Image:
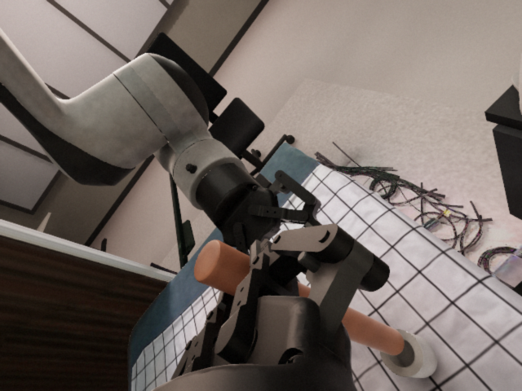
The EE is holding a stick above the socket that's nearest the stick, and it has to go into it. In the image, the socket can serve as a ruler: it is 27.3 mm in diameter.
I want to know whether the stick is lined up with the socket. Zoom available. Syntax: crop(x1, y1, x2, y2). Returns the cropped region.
crop(350, 280, 450, 380)
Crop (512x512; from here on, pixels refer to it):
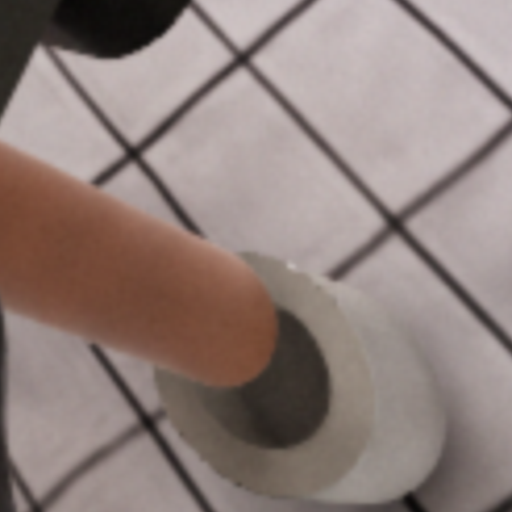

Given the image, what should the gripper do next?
Swing the stick's back end 4° toward the bottom of the picture and 5° toward the viewer, pivoting on its leading end. Move the stick 7.8 mm toward the bottom of the picture and 7.2 mm toward the viewer. Then push it straight in.

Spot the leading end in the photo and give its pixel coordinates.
[215, 316]

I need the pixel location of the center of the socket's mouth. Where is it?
[256, 369]

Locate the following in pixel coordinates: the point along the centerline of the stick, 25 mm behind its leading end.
[160, 292]

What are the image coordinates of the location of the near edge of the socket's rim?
[331, 389]

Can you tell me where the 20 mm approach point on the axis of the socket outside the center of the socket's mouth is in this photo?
[222, 361]

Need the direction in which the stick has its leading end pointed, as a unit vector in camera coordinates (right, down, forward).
[0.70, 0.49, 0.52]

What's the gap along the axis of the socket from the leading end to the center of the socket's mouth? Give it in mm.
2.8 mm

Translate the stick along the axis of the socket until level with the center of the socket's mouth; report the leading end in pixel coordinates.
[220, 318]
